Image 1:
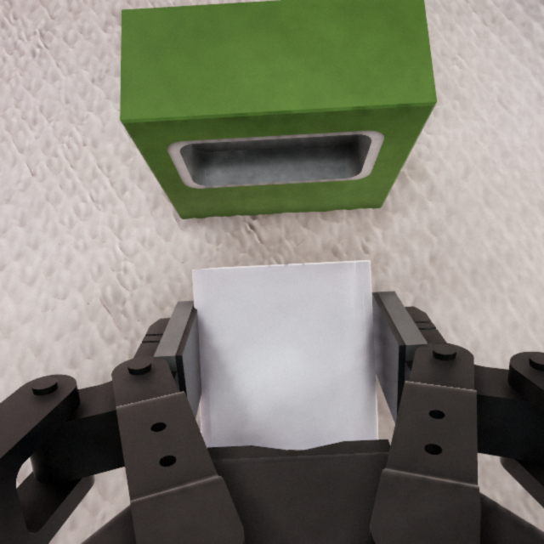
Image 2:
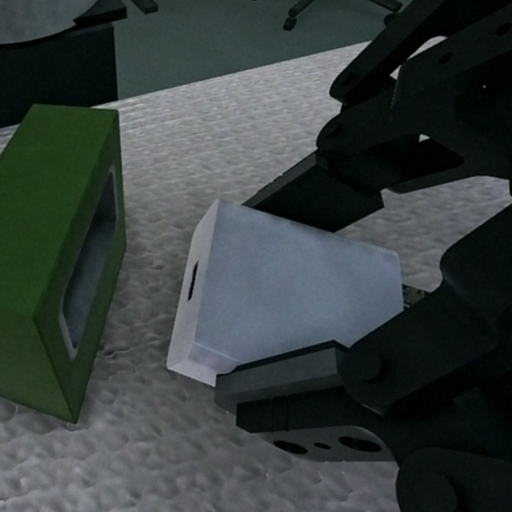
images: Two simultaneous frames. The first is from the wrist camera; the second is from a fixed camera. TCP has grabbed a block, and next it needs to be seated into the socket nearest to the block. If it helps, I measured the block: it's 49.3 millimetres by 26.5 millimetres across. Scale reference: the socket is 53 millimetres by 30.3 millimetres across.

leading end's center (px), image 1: (283, 264)
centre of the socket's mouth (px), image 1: (276, 162)
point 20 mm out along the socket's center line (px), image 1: (279, 227)
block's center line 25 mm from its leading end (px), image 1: (288, 350)
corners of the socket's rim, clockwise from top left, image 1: (176, 144), (374, 133), (359, 177), (195, 186)
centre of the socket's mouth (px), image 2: (94, 255)
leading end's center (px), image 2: (192, 281)
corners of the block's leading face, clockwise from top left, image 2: (220, 192), (191, 356), (164, 370), (193, 230)
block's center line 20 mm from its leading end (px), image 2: (261, 304)
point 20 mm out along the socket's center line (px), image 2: (158, 268)
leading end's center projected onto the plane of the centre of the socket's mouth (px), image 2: (96, 261)
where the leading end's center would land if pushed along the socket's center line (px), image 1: (278, 168)
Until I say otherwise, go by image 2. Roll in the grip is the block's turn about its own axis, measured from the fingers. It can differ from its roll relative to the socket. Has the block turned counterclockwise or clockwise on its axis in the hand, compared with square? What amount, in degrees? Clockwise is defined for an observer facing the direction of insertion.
10.4 deg counterclockwise
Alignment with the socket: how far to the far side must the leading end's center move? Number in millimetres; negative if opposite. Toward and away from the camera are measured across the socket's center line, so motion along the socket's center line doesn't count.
-3.8
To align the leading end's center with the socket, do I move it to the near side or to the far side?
near side
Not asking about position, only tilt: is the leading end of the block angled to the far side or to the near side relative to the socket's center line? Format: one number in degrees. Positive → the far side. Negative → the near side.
-11.7
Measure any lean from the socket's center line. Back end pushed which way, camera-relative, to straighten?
Toward the camera.
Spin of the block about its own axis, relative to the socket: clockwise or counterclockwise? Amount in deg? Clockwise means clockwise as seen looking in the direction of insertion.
10.2 deg counterclockwise
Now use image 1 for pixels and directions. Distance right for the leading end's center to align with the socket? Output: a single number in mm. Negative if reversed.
-0.6
